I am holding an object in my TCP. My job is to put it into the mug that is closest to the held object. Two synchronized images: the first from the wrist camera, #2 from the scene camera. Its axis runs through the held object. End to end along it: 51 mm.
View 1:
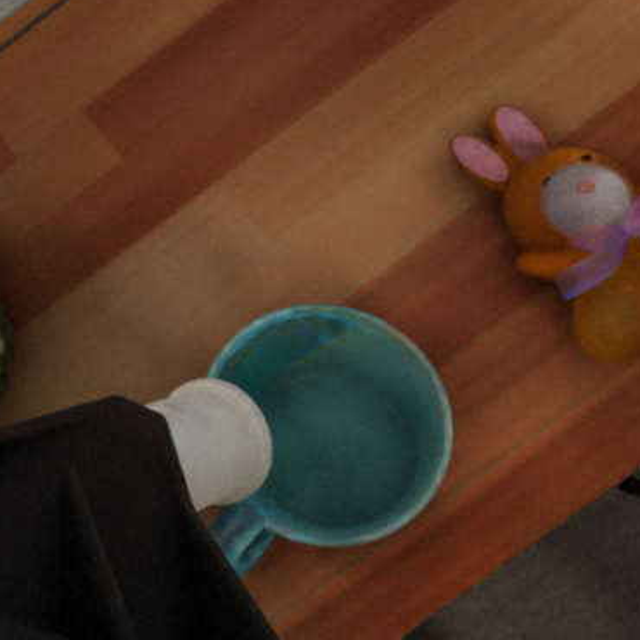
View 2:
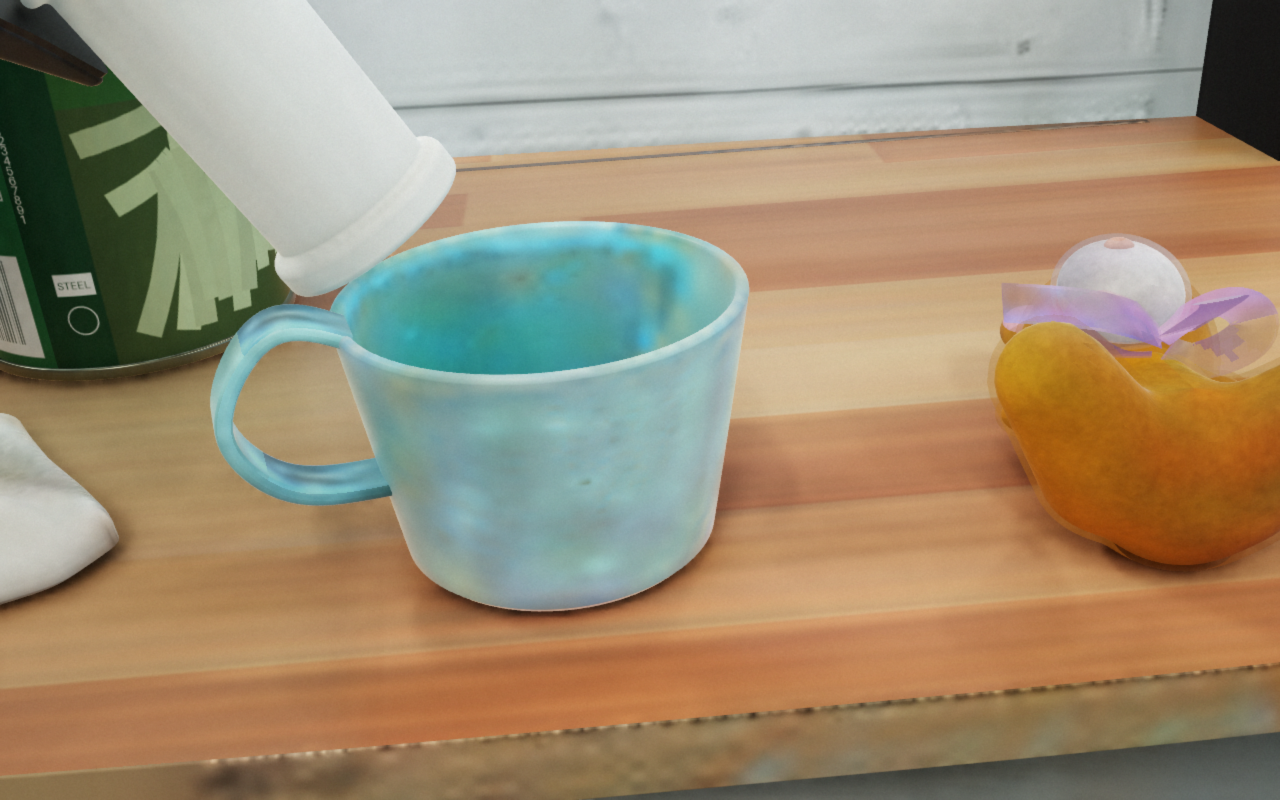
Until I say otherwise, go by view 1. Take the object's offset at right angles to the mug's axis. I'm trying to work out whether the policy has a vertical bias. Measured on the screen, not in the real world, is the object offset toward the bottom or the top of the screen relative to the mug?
Bottom

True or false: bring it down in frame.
False

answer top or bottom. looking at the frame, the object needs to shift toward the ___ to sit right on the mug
top

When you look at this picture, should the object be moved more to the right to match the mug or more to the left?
right

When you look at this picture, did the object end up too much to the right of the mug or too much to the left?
left

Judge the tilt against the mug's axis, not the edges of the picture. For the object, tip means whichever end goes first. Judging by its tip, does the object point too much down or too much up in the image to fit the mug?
up

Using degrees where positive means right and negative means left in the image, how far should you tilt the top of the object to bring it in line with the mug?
23°

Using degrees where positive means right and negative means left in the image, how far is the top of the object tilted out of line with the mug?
-23°
